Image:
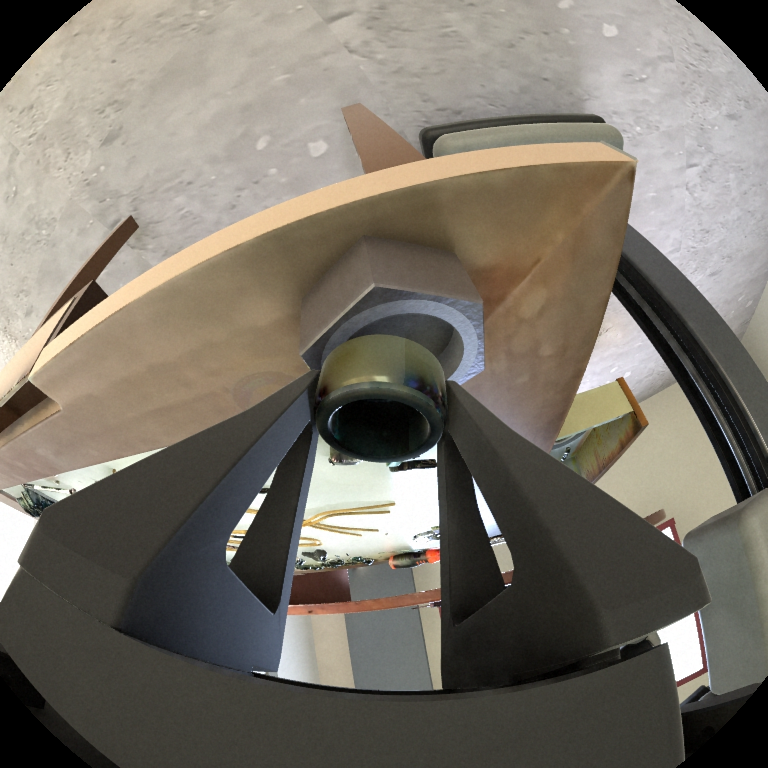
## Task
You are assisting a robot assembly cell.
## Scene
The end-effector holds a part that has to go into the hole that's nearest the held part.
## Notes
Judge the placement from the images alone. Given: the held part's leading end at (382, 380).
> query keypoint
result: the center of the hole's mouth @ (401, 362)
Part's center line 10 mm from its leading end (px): (380, 407)
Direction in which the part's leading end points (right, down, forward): [0.05, -0.73, 0.68]
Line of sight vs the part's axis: 46.3°
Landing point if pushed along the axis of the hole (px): (380, 369)
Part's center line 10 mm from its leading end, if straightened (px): (387, 410)
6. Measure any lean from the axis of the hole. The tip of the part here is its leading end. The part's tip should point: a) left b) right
a
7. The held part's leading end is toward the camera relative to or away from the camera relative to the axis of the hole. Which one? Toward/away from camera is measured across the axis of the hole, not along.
Away
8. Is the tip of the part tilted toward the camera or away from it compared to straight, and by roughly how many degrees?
Away from the camera, 7.6°
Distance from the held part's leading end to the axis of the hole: 0.65 cm
